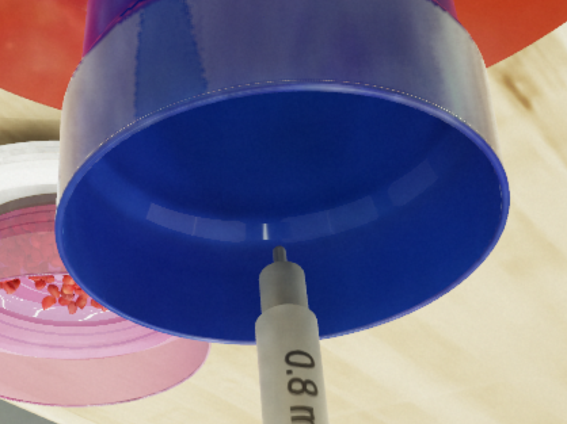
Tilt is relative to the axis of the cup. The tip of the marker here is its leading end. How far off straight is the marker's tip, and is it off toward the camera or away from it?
13°, away from the camera
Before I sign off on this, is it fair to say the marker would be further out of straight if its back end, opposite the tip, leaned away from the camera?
No
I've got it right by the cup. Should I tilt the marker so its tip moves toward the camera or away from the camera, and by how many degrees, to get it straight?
Tip toward the camera, 13°
